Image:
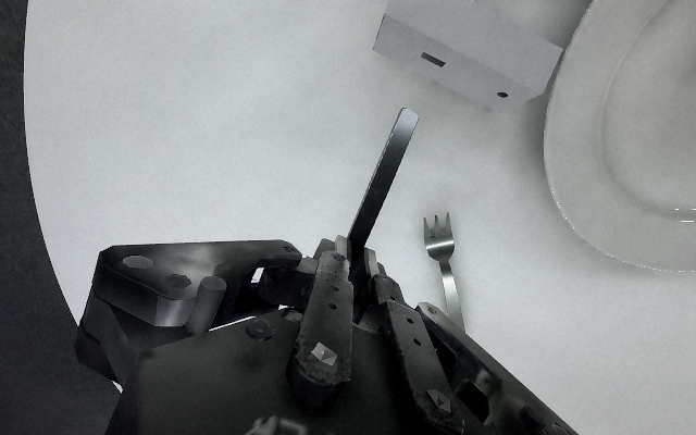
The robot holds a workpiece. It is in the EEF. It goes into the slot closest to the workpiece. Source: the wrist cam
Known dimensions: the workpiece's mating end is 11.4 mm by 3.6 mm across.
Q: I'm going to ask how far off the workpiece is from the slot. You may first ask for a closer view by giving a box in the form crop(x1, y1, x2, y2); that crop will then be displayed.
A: crop(340, 0, 500, 160)
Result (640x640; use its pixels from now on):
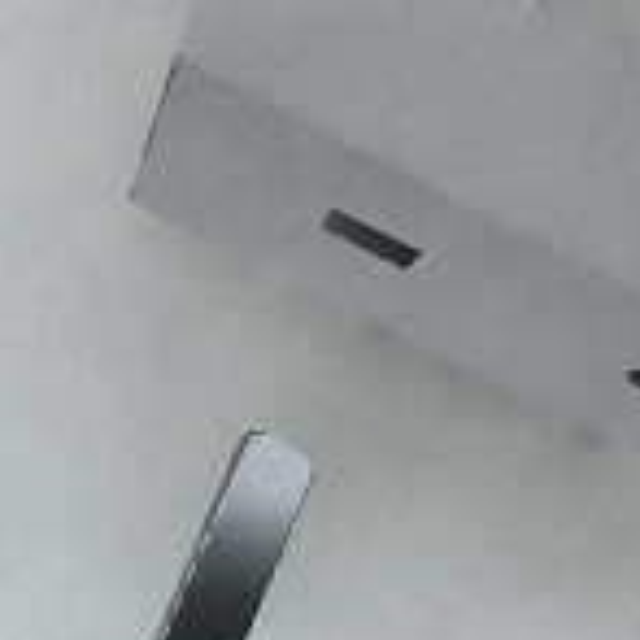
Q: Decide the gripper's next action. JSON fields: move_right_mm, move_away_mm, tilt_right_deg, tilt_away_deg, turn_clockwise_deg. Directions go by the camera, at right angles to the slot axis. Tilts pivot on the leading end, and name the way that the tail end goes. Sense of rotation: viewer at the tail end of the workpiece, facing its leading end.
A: {"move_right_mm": 0.0, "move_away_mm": -3.7, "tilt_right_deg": 0, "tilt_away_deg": 3, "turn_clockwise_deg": -11}
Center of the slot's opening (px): (370, 239)
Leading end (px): (280, 447)
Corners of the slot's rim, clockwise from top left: (332, 207), (423, 253), (406, 270), (318, 227)
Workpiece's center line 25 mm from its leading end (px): (207, 616)
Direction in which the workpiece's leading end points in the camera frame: [0.40, -0.92, 0.00]
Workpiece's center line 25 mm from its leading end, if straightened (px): (206, 618)
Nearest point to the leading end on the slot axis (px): (284, 438)
